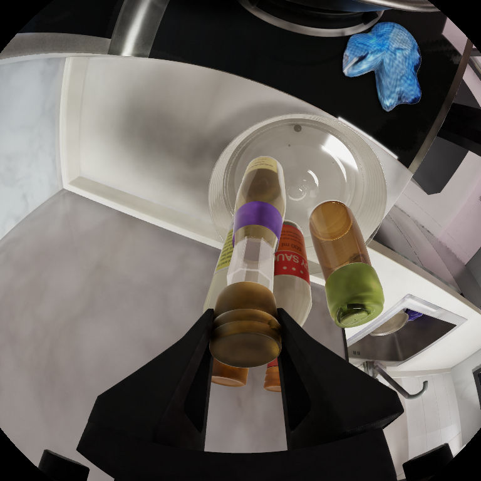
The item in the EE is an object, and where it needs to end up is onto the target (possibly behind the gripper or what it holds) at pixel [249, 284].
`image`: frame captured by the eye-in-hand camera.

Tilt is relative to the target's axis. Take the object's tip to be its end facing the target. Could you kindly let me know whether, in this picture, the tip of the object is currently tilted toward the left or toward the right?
The tip is tilted toward the left.

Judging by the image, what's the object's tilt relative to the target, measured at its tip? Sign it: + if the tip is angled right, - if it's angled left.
-6°

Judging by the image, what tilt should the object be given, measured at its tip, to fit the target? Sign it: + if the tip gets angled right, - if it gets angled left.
6°

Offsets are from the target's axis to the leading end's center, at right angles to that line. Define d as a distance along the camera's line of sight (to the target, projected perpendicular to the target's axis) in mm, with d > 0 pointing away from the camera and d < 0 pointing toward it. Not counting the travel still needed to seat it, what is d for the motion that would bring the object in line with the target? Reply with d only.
-3

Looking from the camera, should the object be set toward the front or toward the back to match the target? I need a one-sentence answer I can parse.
It should be set toward the front.

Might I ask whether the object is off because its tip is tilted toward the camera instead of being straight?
No

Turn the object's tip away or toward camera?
toward
